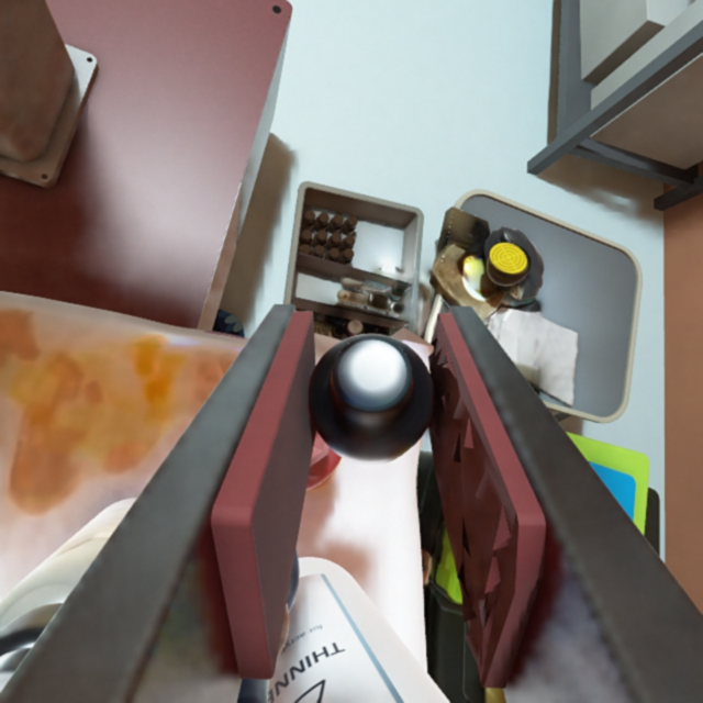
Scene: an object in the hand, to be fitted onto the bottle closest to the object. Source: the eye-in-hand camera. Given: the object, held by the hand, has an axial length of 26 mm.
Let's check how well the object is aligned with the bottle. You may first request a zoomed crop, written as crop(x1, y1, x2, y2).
crop(200, 200, 550, 550)
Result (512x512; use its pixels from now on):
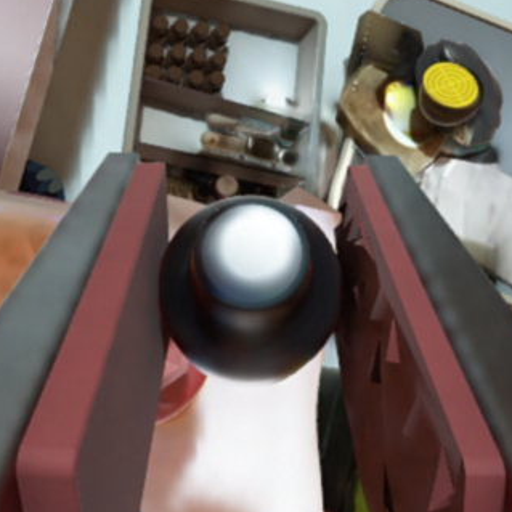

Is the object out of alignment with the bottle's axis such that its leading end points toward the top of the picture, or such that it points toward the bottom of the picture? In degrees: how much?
9 deg down

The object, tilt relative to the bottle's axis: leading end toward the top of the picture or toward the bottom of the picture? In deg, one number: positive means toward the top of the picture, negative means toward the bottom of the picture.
-9

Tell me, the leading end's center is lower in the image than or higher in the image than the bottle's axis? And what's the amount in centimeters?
0.7 cm higher

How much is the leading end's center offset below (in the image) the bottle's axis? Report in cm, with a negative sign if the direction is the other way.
-0.7

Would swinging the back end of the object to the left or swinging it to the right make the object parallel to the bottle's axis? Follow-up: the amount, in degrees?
17 deg right

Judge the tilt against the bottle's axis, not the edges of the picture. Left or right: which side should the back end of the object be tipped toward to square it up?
Right

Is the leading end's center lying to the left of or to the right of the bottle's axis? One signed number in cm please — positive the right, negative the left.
0.5

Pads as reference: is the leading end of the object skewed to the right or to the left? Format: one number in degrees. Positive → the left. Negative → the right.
0
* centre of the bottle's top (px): (151,347)
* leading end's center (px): (248,306)
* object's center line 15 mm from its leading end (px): (249,283)
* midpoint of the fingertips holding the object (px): (249,248)
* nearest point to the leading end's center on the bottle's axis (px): (204,365)
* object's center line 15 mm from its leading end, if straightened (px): (295,306)
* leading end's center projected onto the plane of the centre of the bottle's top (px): (182,305)
